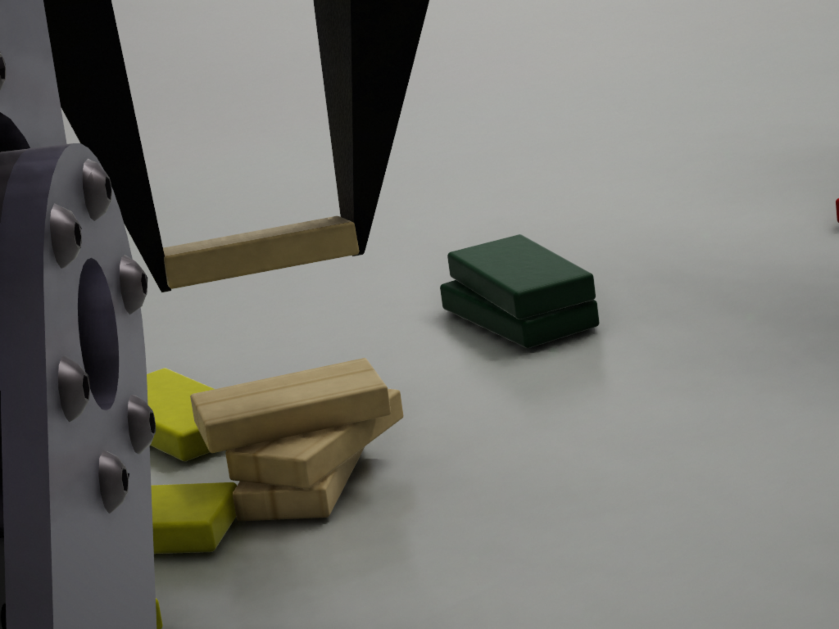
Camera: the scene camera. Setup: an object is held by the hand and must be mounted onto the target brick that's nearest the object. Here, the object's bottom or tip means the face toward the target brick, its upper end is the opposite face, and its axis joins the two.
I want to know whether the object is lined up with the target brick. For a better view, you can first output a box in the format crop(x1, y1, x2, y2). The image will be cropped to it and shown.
crop(110, 120, 470, 480)
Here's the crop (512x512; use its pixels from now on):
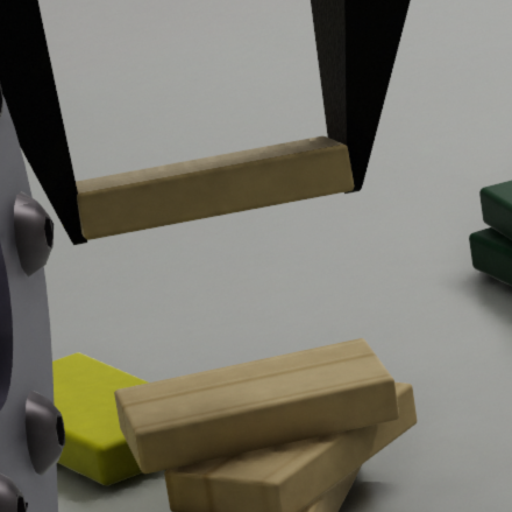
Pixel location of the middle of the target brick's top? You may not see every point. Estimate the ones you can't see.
(252,383)
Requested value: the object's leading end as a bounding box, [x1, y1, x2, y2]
[73, 179, 355, 241]
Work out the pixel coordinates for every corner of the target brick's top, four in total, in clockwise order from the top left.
(111,388), (365,335), (396,377), (134,433)
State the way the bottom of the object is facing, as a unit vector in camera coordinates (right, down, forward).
[0.16, 0.98, 0.13]
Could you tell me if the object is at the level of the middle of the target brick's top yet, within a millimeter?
no
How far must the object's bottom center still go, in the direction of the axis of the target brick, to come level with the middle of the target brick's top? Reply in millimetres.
30.2 mm
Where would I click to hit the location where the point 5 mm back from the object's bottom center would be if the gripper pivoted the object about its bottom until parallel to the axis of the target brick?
(207,177)
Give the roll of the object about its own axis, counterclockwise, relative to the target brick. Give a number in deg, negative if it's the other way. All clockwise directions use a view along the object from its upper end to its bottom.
-2
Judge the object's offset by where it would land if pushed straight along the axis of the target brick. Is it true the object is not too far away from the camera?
Yes
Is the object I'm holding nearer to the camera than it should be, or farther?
It's nearer than it should be.
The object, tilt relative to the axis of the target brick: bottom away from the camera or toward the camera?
toward
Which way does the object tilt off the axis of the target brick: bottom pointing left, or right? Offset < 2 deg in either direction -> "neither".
neither
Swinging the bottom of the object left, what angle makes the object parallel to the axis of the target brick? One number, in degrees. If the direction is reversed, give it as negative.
1
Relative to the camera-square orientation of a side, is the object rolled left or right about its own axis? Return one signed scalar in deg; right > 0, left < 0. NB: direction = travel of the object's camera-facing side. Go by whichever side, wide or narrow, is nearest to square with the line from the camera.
6
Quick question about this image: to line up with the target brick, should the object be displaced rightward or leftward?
It should be displaced rightward.
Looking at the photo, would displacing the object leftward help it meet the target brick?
No
